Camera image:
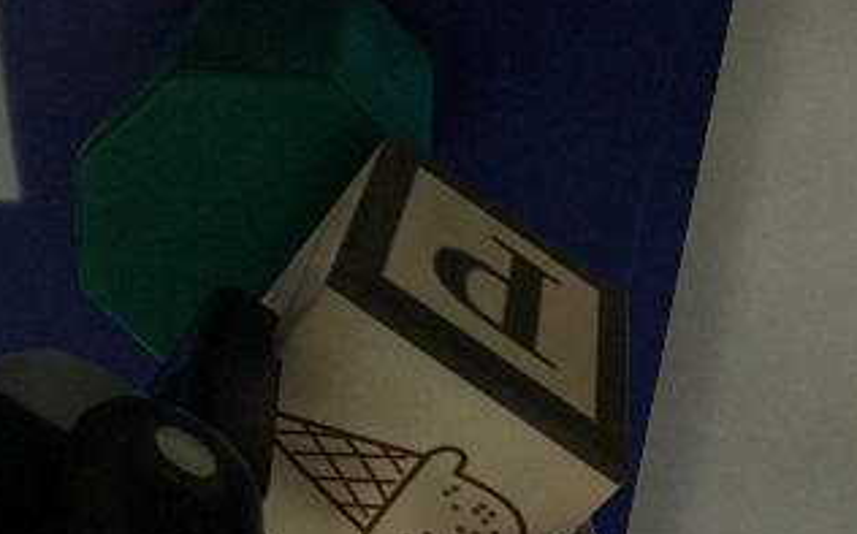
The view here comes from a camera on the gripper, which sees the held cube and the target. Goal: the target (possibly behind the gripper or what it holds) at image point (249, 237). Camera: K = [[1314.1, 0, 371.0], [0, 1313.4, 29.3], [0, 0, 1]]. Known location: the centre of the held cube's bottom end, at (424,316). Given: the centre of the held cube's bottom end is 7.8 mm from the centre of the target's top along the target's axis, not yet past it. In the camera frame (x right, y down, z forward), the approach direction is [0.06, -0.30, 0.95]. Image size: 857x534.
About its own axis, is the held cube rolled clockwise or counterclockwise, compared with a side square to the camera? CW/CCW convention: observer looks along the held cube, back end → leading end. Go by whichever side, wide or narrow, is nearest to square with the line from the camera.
Clockwise

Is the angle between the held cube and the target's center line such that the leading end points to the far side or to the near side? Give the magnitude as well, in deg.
Near side, 3°

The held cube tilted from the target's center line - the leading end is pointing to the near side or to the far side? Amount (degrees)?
Near side, 3°

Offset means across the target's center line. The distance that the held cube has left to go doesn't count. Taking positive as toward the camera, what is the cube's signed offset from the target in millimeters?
-1 mm

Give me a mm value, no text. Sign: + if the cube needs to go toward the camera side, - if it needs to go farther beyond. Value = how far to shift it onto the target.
1

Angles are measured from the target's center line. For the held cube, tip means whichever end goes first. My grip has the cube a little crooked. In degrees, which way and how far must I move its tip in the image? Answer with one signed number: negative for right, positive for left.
6°
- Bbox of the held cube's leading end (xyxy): [232, 127, 630, 487]
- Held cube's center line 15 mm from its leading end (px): (401,401)
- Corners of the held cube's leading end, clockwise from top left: (392,127), (630,293), (452,487), (232,337)
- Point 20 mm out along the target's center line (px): (217,333)
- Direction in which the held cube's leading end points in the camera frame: [0.18, -0.33, 0.93]
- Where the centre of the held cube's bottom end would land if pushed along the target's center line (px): (425,279)
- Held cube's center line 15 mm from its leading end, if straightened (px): (420,399)
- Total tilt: 7°
